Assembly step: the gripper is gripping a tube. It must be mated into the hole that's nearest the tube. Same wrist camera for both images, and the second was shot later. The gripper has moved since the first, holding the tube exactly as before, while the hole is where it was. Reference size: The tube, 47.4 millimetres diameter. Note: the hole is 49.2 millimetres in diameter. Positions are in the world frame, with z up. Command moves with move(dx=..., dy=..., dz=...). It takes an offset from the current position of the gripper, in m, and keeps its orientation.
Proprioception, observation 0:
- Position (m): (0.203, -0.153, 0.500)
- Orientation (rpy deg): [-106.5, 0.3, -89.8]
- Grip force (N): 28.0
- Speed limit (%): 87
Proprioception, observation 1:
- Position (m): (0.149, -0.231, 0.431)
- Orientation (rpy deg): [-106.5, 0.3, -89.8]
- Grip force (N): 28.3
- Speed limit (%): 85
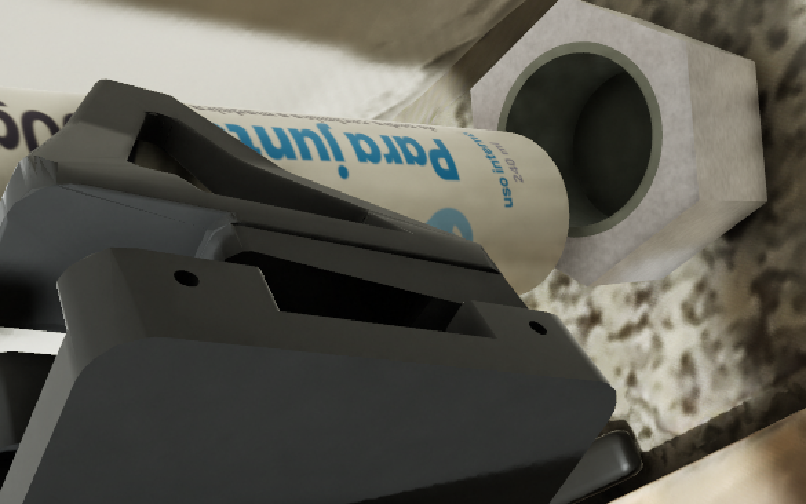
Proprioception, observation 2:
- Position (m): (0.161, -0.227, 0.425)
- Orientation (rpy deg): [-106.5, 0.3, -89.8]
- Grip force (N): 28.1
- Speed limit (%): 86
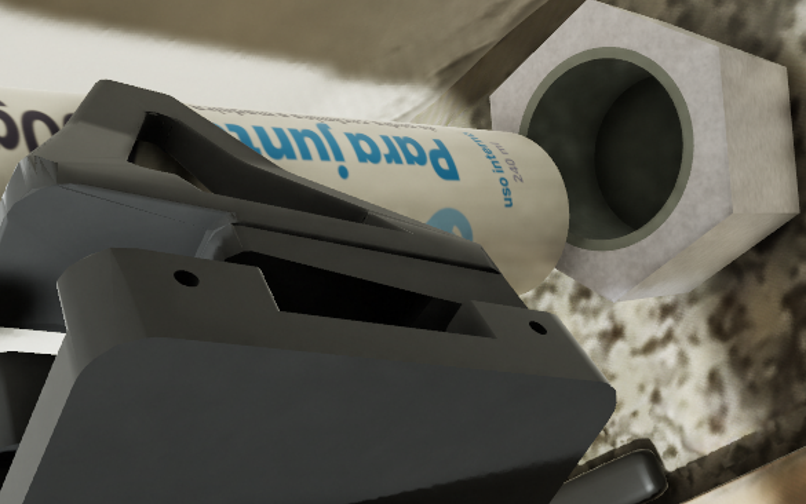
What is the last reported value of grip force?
28.1 N
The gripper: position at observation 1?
(0.149, -0.231, 0.431)
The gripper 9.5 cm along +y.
move(dx=0.000, dy=0.095, dz=0.000)
